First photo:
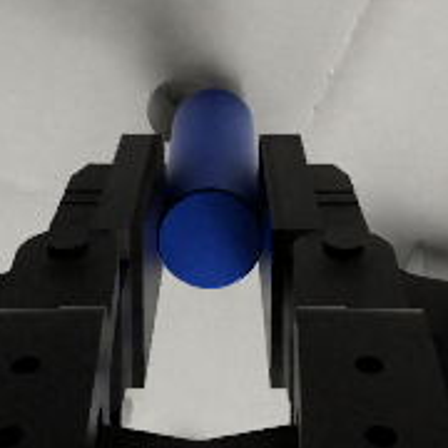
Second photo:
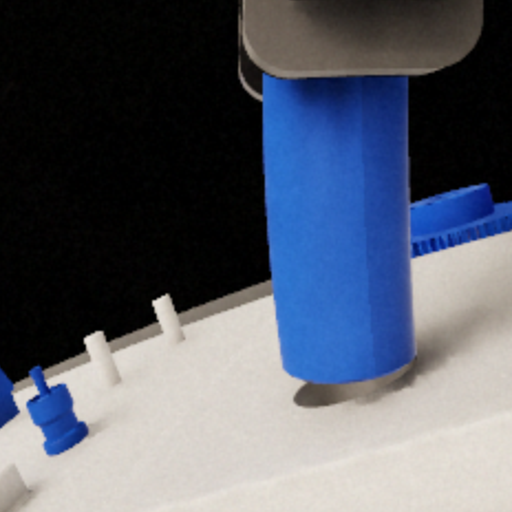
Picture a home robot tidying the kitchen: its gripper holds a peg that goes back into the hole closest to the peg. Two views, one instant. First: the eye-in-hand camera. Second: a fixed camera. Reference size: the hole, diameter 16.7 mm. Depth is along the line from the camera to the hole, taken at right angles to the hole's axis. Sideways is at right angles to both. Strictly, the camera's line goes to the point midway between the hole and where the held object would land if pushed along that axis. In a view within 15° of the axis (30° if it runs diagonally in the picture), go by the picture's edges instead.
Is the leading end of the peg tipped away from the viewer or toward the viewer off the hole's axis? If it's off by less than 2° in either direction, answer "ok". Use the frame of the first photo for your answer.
Away
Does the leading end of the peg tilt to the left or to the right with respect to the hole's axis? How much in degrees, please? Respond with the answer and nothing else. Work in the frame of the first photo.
Left, 2°
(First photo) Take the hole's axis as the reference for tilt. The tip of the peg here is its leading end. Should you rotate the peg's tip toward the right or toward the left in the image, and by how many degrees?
Toward the right, 2°
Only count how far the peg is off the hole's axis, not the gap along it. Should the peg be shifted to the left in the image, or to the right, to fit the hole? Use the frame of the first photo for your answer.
It should be shifted to the left.
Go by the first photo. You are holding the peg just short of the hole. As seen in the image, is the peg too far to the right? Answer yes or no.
Yes
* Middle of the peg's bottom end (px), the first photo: (213, 126)
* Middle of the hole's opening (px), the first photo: (187, 113)
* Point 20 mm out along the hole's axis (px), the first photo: (175, 172)
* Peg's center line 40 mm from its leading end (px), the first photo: (210, 213)
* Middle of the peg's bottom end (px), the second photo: (349, 360)
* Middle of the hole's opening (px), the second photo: (354, 375)
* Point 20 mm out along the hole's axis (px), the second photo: (303, 224)
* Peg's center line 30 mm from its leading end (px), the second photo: (335, 98)
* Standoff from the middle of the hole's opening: 0.35 cm
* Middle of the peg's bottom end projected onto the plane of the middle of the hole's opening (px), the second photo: (359, 387)
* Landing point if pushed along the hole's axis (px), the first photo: (214, 116)
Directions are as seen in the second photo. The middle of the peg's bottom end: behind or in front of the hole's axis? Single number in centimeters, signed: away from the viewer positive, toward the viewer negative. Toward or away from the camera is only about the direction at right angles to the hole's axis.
-0.56
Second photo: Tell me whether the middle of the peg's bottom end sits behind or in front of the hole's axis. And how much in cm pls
In front, 0.56 cm
